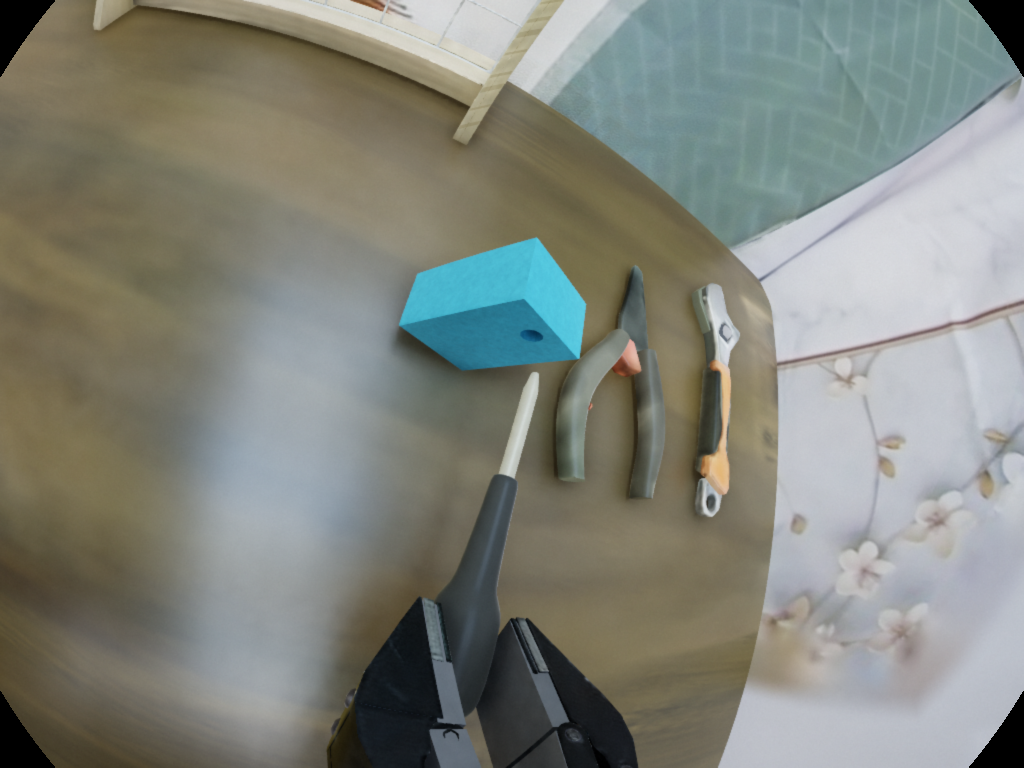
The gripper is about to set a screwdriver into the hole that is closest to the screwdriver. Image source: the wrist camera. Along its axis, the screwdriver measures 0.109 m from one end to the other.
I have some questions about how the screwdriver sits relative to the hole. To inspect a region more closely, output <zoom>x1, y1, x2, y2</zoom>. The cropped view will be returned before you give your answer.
<zoom>420, 180, 720, 480</zoom>
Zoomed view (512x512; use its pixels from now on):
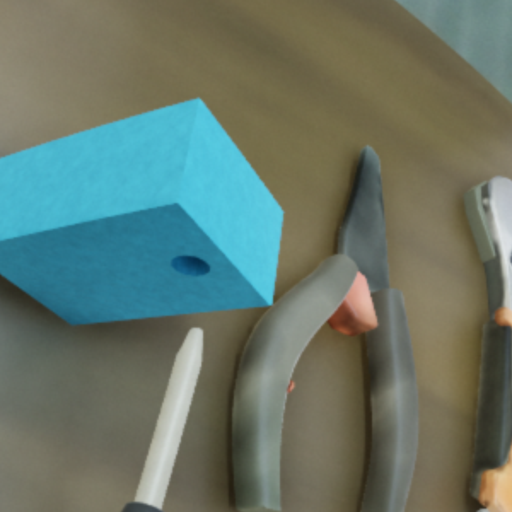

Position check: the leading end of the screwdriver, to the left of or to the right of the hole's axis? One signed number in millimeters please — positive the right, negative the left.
3.8

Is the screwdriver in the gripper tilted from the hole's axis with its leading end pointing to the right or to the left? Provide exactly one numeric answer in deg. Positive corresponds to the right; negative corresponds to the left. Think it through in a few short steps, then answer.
Leading end at x=197, y=330
30 mm back along its center line: x=153, y=483
If it were straight, that would be at x=168, y=487
The difference has a component of 14.8 px to the left
At about 5.83 px/mm, that's 14.8 / 5.83 = 2.5 mm
Its tail end leans asin(2.5 / 30) = 5° that way, so its leading end points to the right
Final answer: 5

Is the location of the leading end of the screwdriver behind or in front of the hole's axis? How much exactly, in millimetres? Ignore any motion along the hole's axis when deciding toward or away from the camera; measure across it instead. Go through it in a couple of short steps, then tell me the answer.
Leading end at x=197, y=330, hole at x=190, y=266
Gap along the axis ≈ 24.4 mm
Pushed straight in, it lands at x=216, y=221
Its miss has a component of 48.5 px toward the viewer
Scale that way ≈ 2.38 px/mm
Offset = 48.5 / 2.38 = 20.4 mm
Final answer: In front, 20.4 mm
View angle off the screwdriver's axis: 65°
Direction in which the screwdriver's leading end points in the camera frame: [0.27, -0.88, 0.39]
